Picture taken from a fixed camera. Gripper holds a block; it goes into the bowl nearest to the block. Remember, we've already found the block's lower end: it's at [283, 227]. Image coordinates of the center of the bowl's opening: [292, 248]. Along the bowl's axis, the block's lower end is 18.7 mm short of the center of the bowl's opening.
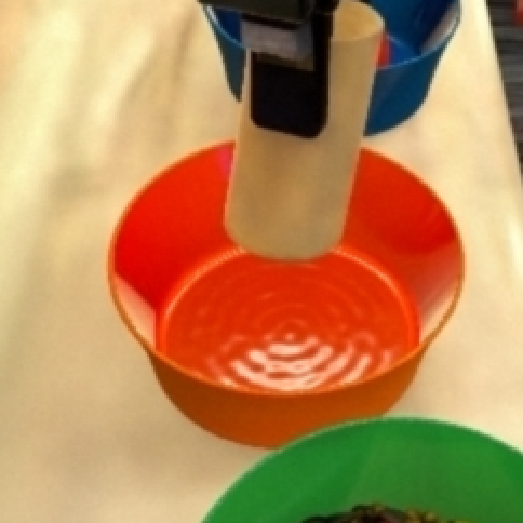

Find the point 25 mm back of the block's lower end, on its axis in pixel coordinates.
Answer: [293, 162]
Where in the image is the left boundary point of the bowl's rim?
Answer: [115, 247]
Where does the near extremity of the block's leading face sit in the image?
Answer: [284, 263]
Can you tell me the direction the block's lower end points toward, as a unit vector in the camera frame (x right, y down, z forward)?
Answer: [-0.22, 0.86, 0.47]
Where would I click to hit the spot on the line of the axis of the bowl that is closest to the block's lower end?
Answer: [293, 210]
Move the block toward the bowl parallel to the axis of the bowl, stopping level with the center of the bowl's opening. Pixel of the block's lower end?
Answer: [283, 265]
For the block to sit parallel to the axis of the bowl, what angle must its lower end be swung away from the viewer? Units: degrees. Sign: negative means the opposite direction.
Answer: 11
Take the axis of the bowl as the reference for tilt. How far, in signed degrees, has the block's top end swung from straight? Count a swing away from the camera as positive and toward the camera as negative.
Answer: +11°
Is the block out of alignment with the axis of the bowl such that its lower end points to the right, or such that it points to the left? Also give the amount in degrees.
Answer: Left, 6°
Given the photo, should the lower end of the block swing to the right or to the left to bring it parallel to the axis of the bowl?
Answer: Right
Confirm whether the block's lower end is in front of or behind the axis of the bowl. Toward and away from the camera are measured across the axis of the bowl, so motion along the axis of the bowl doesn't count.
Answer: In front
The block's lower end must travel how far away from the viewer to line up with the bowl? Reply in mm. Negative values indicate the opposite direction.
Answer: 8.0
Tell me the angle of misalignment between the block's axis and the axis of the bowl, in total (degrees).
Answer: 13°
